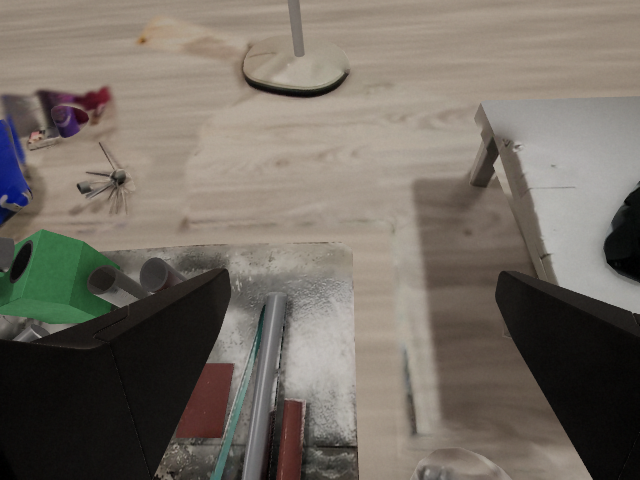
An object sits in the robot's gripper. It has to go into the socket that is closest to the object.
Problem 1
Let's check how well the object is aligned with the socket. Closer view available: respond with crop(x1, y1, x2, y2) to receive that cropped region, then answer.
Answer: crop(0, 210, 100, 310)
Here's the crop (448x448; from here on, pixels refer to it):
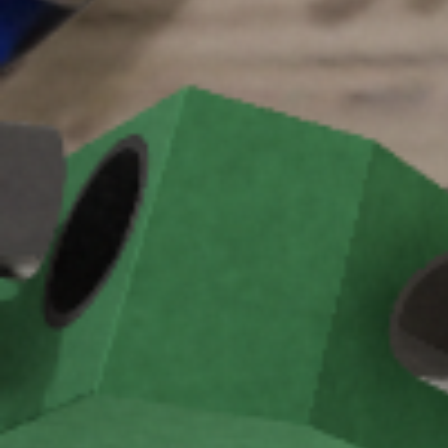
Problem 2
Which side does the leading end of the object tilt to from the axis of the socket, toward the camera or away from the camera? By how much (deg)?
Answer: 0 degrees
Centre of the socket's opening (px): [95, 229]
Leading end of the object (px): [38, 202]
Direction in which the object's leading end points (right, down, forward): [0.55, 0.13, 0.82]
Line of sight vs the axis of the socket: 74 degrees
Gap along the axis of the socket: 11.4 mm
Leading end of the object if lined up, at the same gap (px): [32, 216]
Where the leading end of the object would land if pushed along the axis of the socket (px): [101, 216]
